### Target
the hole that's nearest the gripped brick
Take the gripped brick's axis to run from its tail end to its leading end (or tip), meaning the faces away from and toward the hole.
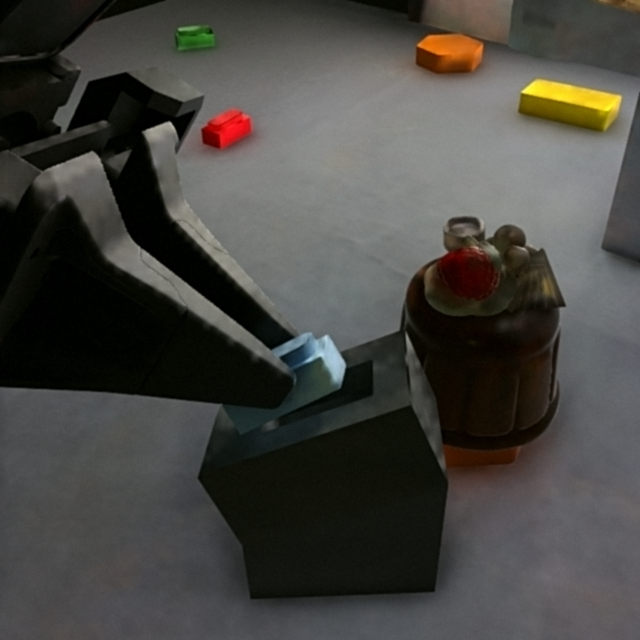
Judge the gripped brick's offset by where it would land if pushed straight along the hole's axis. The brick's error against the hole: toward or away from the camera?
Toward
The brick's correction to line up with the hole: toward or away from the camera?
Away
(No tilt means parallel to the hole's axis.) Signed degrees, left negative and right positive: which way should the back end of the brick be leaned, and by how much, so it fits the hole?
+3°
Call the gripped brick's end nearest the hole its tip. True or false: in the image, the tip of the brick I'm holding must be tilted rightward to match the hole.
False
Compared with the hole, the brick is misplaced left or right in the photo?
Left
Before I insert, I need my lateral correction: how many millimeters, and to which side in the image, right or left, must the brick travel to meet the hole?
6.2 mm, right
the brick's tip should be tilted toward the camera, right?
no
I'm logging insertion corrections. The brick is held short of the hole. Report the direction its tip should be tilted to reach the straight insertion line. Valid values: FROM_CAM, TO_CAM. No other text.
FROM_CAM
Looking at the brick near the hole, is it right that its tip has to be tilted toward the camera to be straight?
No
